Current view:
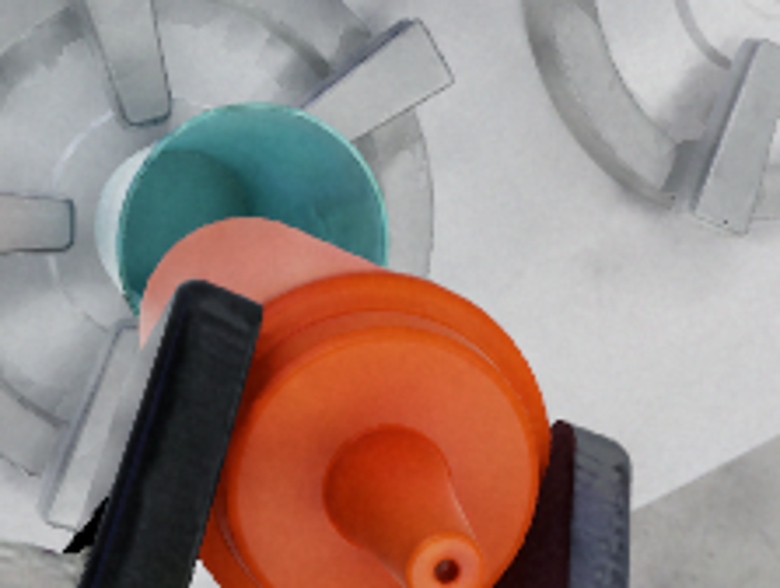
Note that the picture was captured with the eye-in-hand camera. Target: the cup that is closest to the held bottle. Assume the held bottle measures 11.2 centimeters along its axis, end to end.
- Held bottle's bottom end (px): [245, 323]
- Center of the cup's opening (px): [257, 246]
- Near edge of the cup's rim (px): [130, 200]
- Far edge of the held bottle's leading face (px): [342, 358]
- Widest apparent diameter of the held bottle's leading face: 213 px
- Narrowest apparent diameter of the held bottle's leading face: 207 px
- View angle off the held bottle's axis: 11°
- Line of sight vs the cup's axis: 16°
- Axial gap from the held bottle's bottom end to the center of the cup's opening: 9 mm
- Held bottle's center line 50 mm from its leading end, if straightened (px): [353, 376]
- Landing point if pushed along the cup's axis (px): [231, 317]
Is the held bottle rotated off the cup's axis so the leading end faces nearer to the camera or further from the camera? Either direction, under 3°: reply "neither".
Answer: Further
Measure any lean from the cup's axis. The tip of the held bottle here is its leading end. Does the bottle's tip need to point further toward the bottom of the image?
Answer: Yes
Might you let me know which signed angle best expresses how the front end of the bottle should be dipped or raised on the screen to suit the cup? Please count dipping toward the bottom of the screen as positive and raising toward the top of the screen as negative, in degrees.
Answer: +4°
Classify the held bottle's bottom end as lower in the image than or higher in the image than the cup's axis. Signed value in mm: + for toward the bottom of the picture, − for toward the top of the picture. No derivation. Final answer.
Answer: 13
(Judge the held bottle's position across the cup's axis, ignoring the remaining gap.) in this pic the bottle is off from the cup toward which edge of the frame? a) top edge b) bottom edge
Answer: b
